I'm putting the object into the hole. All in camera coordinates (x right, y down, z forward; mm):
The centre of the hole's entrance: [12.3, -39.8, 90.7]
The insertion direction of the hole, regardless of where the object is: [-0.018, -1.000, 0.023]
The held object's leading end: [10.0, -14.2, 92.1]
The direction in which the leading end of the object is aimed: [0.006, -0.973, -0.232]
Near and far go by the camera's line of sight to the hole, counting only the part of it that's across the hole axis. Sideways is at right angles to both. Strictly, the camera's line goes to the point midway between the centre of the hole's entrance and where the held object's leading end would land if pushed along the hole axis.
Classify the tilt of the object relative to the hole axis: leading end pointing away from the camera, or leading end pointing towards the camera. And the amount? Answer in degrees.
towards, 14 degrees

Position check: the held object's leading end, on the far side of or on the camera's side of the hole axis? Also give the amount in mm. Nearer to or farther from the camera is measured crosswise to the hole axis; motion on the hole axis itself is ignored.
far side, 1.7 mm

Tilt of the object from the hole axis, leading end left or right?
right

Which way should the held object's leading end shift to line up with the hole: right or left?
right
